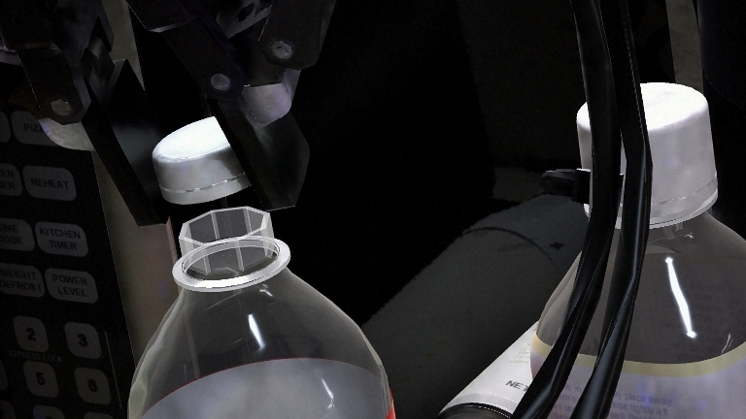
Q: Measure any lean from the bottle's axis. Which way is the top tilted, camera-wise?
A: Away from the camera.
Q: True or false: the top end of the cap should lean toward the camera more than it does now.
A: True
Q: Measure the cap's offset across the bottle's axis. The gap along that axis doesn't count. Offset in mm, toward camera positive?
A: -4.1 mm
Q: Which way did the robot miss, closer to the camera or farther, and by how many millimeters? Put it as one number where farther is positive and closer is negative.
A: +4.1 mm
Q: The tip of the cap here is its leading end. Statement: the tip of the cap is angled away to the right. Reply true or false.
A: true
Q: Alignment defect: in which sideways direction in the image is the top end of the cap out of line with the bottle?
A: Left
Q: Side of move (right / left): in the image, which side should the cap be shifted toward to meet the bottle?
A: Left
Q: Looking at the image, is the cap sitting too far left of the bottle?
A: No
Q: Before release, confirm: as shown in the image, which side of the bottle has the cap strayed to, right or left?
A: Right
